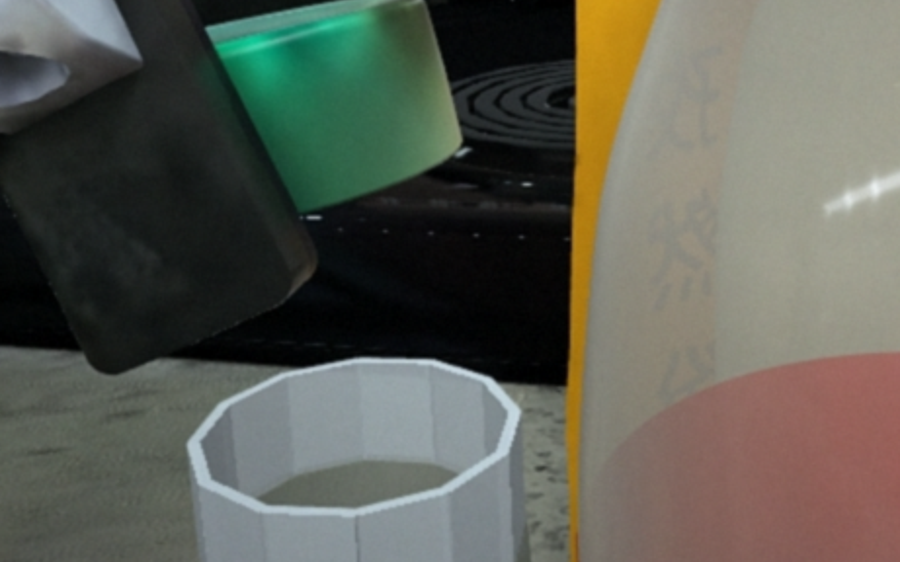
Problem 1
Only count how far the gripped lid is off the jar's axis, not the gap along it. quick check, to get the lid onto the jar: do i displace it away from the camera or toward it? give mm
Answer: toward the camera, 4.7 mm
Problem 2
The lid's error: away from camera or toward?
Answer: Away from the camera.
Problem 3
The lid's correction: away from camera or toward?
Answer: Toward the camera.
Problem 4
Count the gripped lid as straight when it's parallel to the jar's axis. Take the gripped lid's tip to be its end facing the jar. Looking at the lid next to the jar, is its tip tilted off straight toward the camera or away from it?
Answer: Its tip is tilted off toward the camera.
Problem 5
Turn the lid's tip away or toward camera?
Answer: away
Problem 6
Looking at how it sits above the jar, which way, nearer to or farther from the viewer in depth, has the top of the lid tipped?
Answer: Away from the viewer
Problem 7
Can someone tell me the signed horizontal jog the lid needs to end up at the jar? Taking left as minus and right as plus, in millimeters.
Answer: +6.8 mm
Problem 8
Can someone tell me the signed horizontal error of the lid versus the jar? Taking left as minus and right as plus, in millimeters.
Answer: -6.8 mm
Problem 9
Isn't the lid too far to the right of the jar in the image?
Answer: No
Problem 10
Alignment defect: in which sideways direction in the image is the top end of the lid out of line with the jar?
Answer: Left
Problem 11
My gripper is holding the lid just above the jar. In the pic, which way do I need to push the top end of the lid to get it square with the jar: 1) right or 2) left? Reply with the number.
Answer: 1
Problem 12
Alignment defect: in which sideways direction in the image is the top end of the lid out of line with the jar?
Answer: Left
